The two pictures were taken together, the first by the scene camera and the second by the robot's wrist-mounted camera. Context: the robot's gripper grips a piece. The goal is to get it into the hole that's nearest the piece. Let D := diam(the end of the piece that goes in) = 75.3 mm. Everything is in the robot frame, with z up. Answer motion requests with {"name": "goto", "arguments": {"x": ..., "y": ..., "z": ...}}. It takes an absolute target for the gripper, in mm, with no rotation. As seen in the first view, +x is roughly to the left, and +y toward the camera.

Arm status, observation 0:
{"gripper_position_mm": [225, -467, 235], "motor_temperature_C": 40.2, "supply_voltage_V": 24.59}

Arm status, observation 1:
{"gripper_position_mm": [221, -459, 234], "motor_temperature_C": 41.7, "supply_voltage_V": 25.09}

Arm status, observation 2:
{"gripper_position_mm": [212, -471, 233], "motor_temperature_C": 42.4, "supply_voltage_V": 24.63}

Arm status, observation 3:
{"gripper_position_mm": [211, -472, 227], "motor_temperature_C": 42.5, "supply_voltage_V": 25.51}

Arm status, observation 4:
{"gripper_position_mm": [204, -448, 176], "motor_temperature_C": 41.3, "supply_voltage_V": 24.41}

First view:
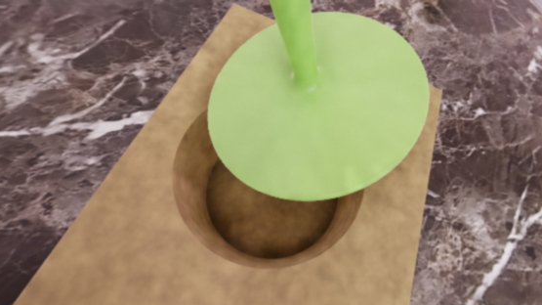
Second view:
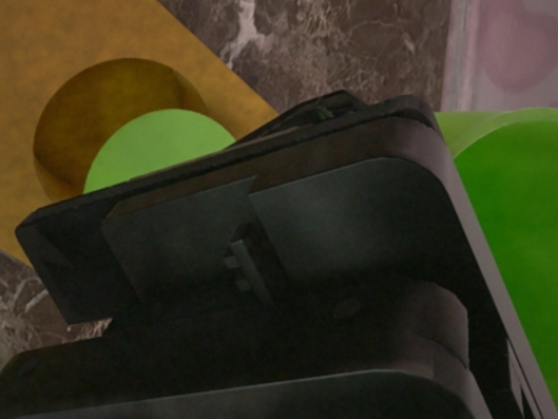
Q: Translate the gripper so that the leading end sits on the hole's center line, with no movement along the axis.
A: {"name": "goto", "arguments": {"x": 216, "y": -428, "z": 176}}
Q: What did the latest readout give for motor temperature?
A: 41.3 C
